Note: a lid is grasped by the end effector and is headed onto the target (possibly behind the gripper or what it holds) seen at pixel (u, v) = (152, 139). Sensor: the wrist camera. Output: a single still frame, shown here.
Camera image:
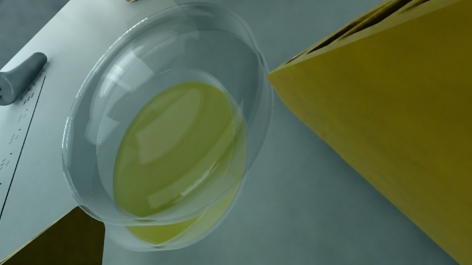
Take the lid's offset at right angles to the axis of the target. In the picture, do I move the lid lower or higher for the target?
Move it lower in the picture.
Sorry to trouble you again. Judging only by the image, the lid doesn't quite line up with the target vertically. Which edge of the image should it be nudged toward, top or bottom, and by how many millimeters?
Bottom, 19.3 mm
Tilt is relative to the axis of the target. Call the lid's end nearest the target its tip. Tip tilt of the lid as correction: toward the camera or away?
As correction, the tip should be tilted 5° toward the camera.
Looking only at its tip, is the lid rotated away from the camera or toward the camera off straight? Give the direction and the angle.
Away from the camera, 5°
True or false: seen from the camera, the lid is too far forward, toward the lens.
True
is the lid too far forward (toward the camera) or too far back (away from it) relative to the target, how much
too far forward, 7.4 mm
